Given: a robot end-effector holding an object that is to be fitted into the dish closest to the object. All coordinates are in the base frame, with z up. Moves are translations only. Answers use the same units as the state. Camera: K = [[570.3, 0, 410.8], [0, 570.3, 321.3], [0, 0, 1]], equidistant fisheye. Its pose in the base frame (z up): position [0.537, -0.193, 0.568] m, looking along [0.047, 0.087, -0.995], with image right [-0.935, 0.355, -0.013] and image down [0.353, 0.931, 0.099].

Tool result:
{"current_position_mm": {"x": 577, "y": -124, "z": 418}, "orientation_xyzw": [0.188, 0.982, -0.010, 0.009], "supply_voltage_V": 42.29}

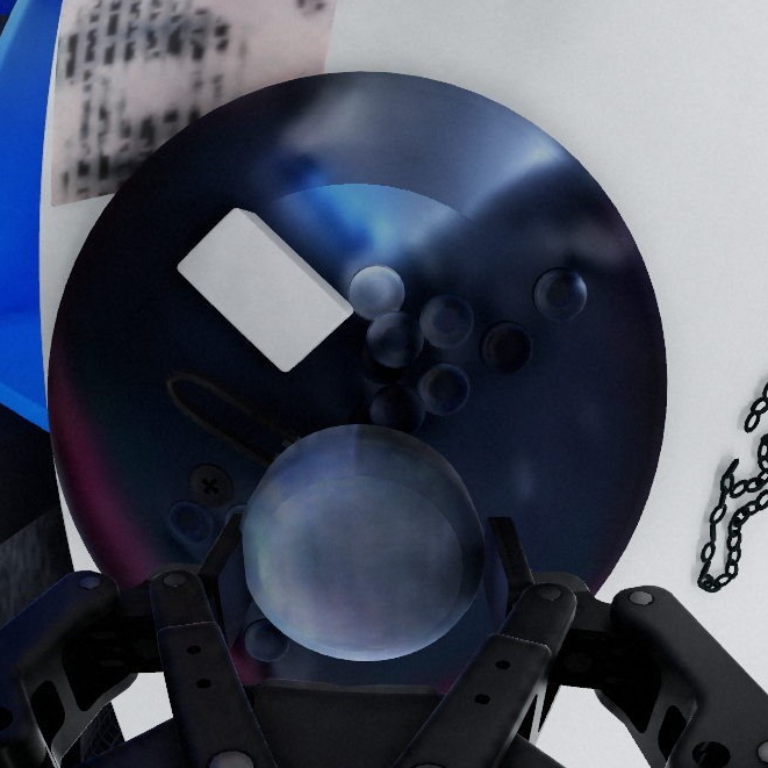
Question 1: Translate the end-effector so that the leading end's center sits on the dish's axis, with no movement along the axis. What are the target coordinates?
{"x": 583, "y": -142, "z": 418}
